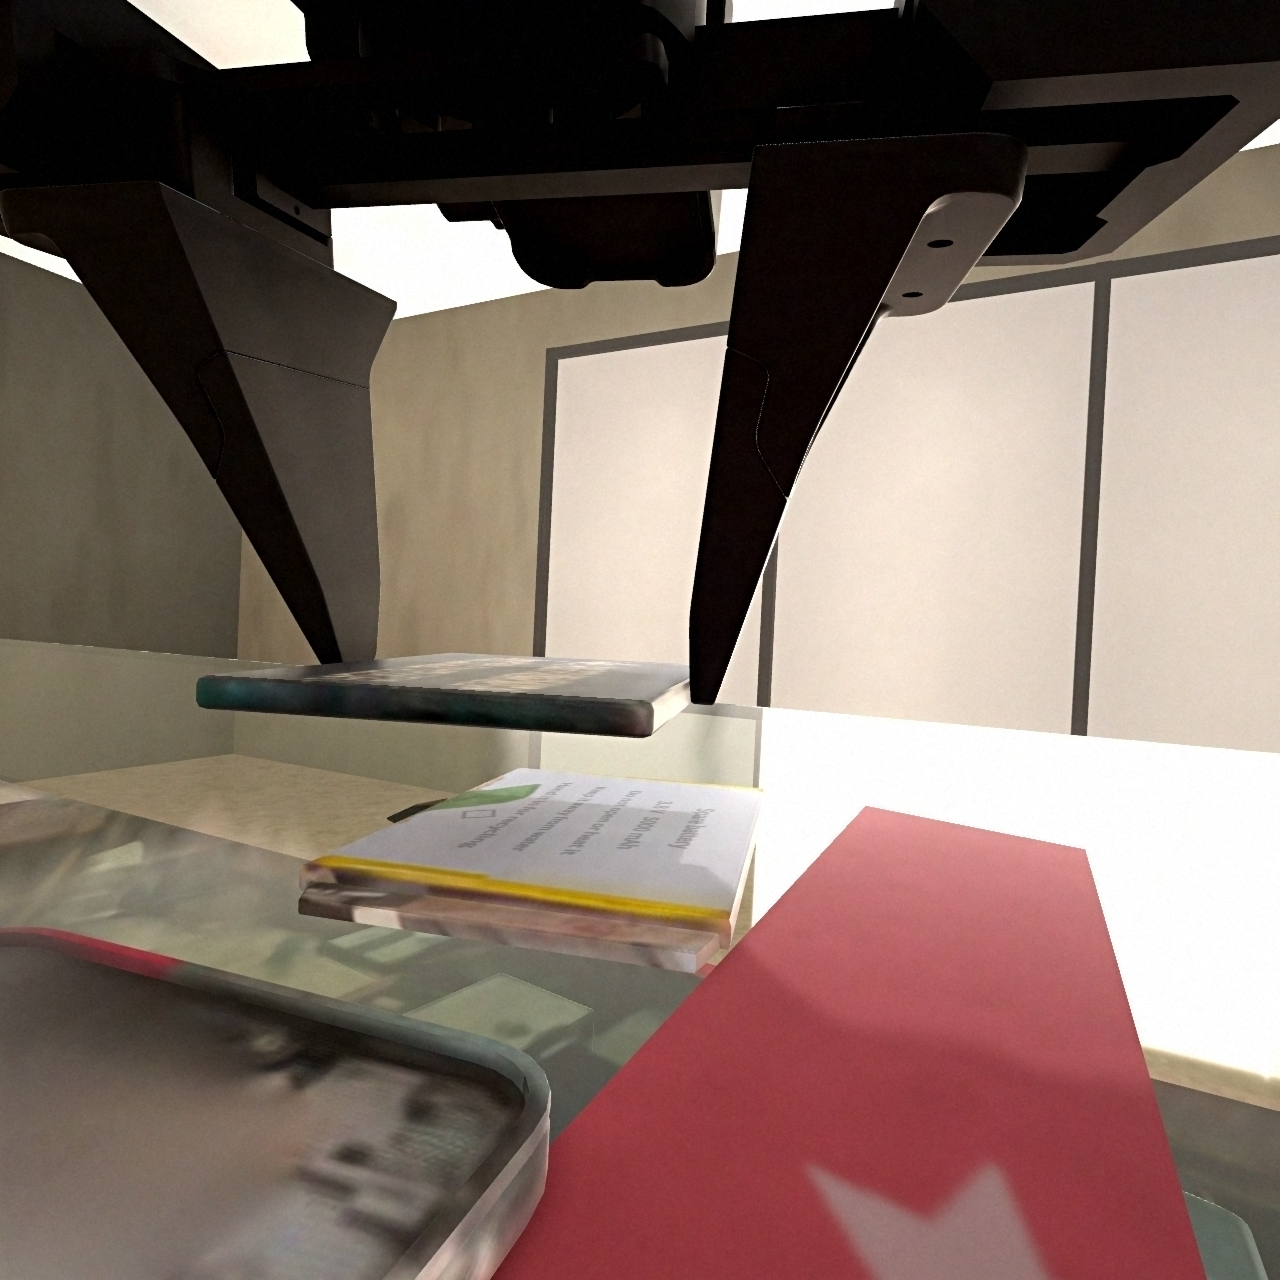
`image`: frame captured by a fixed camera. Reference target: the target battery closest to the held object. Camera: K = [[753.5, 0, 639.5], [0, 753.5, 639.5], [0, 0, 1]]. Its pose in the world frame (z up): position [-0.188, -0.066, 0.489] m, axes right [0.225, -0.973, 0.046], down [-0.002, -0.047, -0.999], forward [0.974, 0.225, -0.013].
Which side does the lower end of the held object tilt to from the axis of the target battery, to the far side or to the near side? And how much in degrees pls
1° to the far side

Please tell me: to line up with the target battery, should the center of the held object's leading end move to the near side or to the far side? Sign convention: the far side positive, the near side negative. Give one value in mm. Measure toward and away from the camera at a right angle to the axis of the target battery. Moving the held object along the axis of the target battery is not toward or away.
+9

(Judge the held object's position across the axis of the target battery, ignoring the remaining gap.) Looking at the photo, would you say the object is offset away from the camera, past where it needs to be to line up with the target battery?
No

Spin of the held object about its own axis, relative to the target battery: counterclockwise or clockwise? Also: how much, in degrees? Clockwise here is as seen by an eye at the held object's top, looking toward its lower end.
1° counterclockwise

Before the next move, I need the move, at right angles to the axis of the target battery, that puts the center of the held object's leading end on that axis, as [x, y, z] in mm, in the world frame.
[13.4, -10.1, 0.0]

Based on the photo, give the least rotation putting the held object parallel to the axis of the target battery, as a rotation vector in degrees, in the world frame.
[0, 1, 0]

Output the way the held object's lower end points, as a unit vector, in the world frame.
[0.02, -0.01, -1.00]

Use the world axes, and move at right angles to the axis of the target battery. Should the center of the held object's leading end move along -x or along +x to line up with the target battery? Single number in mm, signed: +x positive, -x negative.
+13

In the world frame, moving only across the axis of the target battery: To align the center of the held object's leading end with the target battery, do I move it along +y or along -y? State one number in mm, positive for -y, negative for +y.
+10

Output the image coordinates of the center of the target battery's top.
(589, 816)

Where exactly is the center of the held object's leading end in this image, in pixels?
(516, 694)

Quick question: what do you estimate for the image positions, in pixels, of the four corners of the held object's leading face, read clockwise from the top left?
(188, 709), (448, 671), (715, 685), (651, 740)

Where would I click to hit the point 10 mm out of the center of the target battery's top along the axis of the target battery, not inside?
(592, 762)

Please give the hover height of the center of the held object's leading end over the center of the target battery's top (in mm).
23

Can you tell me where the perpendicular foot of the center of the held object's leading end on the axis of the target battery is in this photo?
(595, 692)
